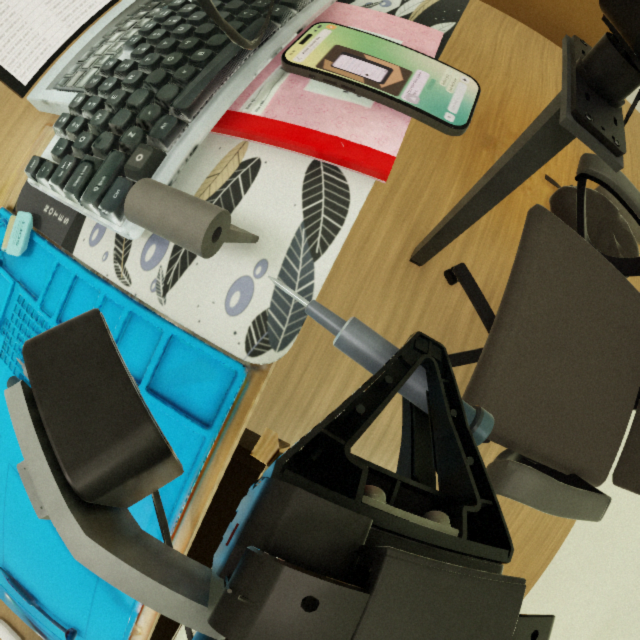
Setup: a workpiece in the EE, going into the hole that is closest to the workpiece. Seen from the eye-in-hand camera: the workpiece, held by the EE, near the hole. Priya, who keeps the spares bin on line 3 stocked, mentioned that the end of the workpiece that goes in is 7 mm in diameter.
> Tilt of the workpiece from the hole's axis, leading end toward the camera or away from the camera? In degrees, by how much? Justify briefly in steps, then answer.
If it were straight, the workpiece would be seen about 77° from end-on
It's seen about 70° from end-on
Its tail end leans 77 - 70 = 7° toward the camera, so its leading end points away from the camera
So: away, 7°

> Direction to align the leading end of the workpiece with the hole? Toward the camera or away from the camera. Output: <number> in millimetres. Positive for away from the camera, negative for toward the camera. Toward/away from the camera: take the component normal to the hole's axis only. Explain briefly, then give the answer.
Leading end at (268, 276), hole at (216, 234)
Gap along the axis ≈ 30.2 mm
Pushed straight in, it lands at (206, 246)
Its miss has a component of 4.0 px toward the camera
Scale that way ≈ 0.97 px/mm
Offset = 4.0 / 0.97 = 4.1 mm
So: 4.1
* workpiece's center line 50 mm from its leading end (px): (372, 351)
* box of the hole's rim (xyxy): [211, 226, 221, 242]
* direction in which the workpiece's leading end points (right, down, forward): [-0.80, -0.58, 0.13]
